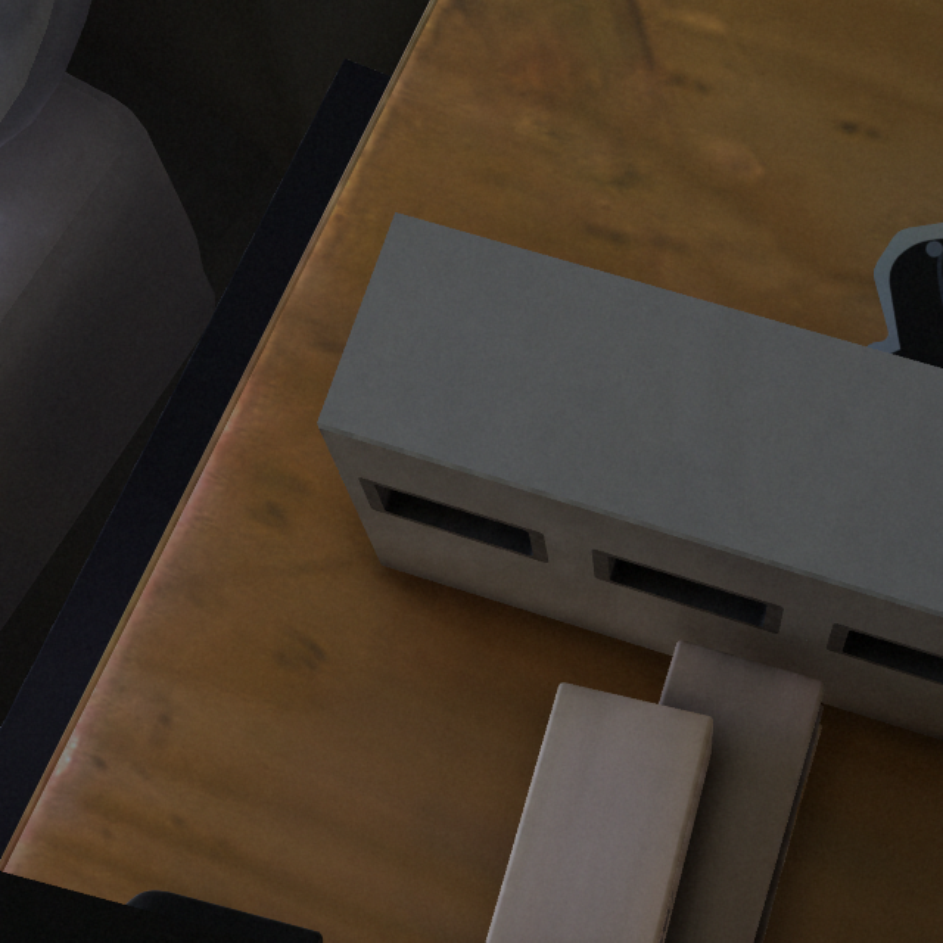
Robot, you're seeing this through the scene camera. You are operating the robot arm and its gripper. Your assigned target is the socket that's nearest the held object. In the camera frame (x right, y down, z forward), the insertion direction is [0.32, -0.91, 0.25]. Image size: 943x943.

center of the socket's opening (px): x=686, y=592
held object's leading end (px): x=636, y=715
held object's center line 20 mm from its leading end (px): x=605, y=833
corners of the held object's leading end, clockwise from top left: x=559, y=679, x=714, y=715, x=712, y=751, x=562, y=715
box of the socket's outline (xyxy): [607, 555, 767, 627]
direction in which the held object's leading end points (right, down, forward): [0.27, -0.85, 0.45]
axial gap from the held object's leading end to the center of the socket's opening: 21 mm
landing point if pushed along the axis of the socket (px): x=676, y=590
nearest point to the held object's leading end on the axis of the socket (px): x=646, y=717
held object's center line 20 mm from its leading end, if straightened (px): x=597, y=837

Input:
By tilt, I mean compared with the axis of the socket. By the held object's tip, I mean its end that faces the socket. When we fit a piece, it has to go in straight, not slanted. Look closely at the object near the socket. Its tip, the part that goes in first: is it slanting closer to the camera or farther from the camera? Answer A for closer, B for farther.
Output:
B

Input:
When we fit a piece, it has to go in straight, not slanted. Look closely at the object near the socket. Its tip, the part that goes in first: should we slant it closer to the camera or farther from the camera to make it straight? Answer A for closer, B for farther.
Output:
A

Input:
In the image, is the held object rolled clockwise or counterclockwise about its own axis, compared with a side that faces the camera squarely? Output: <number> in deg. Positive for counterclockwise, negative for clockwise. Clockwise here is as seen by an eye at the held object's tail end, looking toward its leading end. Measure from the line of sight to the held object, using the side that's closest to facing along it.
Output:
+6

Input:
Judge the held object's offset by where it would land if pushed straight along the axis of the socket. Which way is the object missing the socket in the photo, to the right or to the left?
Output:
It's missing it to the left.

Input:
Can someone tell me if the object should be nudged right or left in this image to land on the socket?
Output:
It should be nudged right.

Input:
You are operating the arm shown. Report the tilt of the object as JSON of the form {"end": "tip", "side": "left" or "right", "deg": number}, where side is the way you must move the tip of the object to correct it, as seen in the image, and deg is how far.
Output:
{"end": "tip", "side": "right", "deg": 3}

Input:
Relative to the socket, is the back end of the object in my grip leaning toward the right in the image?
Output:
Yes

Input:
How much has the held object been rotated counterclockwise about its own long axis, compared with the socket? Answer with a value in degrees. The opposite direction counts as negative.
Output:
+3
